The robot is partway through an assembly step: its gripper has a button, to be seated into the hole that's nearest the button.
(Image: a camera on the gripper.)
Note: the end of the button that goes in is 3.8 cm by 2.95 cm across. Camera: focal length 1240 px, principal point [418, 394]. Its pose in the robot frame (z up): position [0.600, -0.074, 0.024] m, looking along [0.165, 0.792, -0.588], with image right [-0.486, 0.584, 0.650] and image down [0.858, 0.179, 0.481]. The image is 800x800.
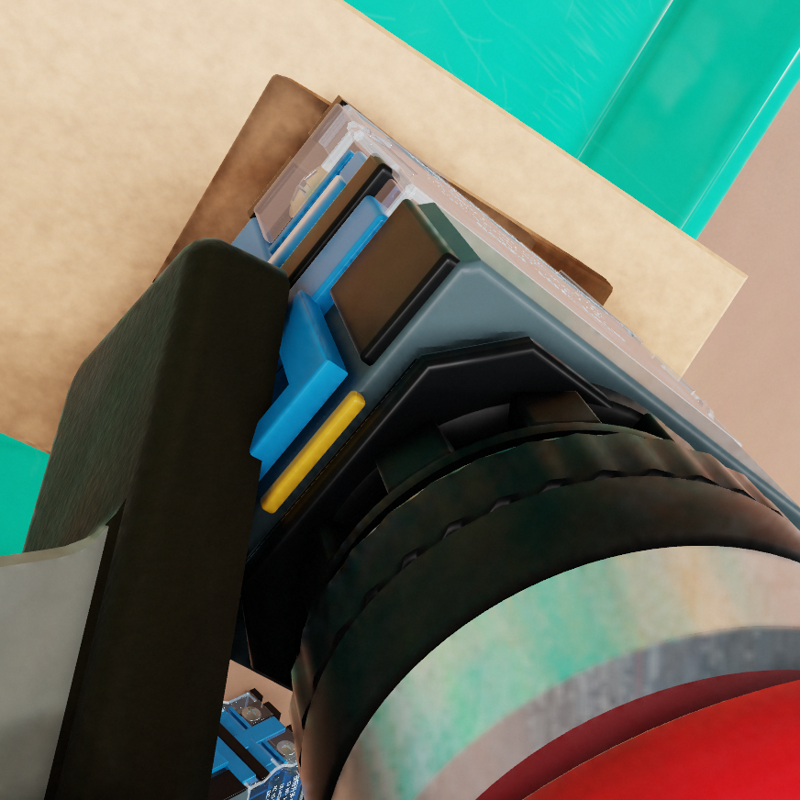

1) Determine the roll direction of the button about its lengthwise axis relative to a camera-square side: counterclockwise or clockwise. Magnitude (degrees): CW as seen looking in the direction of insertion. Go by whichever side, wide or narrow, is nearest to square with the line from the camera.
25 degrees counterclockwise
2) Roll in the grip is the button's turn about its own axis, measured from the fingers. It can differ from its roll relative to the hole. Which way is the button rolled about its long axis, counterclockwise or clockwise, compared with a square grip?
clockwise
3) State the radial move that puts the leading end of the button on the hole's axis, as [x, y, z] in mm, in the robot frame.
[0.0, 0.3, 0.1]
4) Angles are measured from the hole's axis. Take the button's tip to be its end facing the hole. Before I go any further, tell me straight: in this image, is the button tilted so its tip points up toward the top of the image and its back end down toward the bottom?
Yes
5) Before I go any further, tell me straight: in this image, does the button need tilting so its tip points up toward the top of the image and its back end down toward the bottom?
No
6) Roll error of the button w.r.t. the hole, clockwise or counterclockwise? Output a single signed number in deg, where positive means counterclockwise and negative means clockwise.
-6
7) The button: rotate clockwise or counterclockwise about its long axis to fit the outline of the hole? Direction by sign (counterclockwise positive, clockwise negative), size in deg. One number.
6
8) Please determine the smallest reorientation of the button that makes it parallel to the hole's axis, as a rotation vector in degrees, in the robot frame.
[0, -6, -3]
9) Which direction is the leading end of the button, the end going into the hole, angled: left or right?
right
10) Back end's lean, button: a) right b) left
b
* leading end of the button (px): [386, 343]
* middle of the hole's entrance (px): [371, 325]
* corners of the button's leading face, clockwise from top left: [338, 93], [625, 325], [427, 550], [126, 363]
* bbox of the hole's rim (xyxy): [100, 68, 616, 541]
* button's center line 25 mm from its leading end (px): [458, 482]
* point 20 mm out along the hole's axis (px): [436, 398]
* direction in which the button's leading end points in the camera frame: [-0.22, -0.43, 0.88]
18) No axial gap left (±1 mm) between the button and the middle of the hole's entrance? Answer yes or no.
no
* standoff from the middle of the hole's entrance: 6.2 mm
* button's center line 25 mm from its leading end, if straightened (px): [480, 450]
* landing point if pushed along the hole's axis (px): [369, 324]
